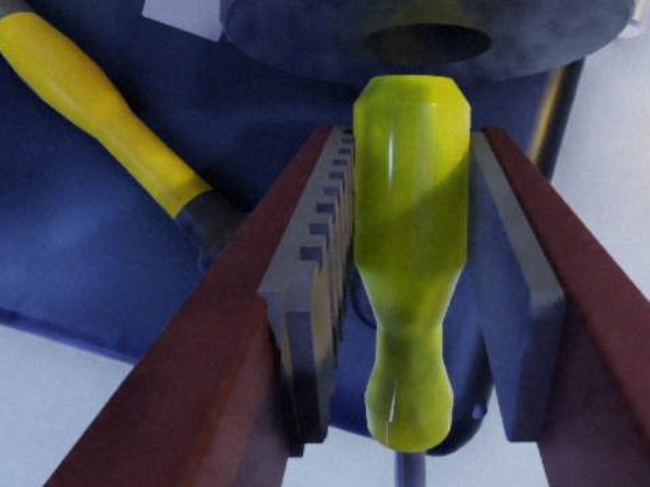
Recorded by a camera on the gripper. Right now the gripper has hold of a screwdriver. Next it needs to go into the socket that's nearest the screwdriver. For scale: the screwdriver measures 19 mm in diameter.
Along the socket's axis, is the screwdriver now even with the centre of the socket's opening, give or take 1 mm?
No
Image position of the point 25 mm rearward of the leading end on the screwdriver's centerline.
(411, 231)
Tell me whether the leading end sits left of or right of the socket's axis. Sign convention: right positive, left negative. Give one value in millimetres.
-2
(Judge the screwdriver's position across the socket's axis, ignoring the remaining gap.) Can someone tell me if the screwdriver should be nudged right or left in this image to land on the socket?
It should be nudged right.
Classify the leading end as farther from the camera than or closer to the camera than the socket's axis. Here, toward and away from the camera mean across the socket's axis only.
Farther
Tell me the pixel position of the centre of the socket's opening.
(424, 47)
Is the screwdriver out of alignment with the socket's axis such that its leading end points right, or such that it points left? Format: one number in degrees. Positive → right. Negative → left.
1
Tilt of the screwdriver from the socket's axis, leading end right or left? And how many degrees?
1° right
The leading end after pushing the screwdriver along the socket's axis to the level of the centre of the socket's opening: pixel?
(411, 51)
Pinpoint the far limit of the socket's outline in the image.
(424, 65)
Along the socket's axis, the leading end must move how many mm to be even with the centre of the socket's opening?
5 mm
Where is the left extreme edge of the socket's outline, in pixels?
(358, 49)
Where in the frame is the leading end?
(411, 78)
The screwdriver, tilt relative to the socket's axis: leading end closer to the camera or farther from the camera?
Closer
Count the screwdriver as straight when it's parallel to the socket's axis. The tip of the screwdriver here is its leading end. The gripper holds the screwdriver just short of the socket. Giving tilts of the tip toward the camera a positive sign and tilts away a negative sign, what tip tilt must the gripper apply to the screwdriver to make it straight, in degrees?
-7°
